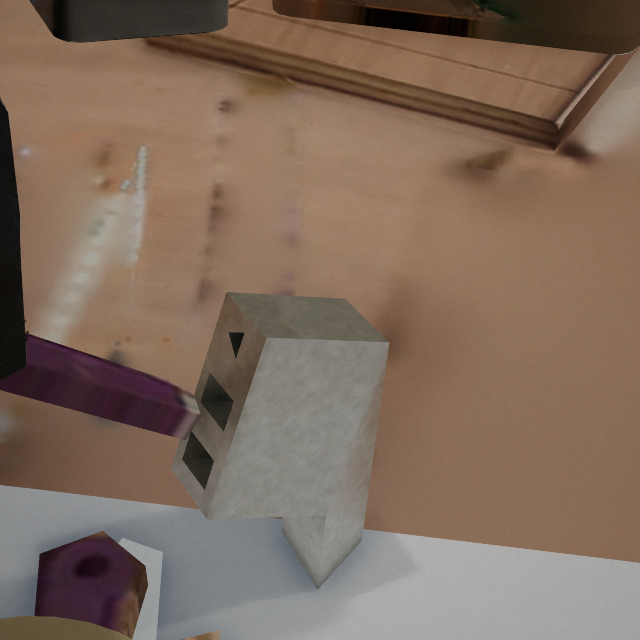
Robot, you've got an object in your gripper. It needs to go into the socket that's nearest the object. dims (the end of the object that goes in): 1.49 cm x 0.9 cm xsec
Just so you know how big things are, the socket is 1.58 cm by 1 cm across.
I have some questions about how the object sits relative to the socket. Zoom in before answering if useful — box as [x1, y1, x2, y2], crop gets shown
[0, 290, 320, 610]
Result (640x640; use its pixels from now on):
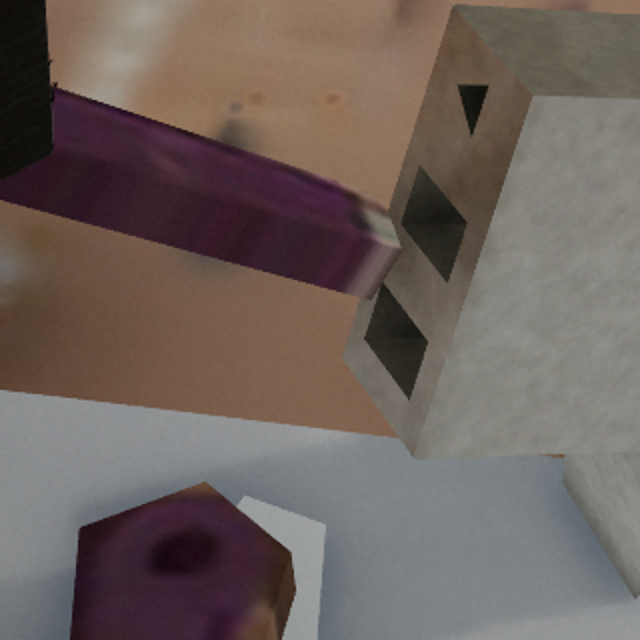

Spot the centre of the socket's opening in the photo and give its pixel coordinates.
(433, 223)

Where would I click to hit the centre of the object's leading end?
(379, 248)

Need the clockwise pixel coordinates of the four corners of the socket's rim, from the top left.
(419, 164), (467, 223), (447, 283), (400, 224)

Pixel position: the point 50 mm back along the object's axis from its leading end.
(60, 151)

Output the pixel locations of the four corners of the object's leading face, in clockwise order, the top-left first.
(382, 195), (407, 252), (376, 302), (352, 244)

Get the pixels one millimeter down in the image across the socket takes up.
7.1

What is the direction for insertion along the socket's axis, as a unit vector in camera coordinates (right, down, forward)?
[0.83, 0.04, 0.56]

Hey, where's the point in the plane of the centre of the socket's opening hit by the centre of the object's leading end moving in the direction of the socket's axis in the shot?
(418, 248)

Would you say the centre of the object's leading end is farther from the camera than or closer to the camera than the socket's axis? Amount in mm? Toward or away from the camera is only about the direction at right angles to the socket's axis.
farther, 4.3 mm

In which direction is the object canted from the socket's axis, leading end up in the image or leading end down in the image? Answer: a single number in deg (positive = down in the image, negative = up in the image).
15

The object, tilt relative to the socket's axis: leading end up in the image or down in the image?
down

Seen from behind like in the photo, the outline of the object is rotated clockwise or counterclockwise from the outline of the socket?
clockwise

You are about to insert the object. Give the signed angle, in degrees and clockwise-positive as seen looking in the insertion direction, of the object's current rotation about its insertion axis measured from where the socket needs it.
+5°

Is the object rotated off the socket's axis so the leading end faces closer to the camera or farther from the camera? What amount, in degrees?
0°
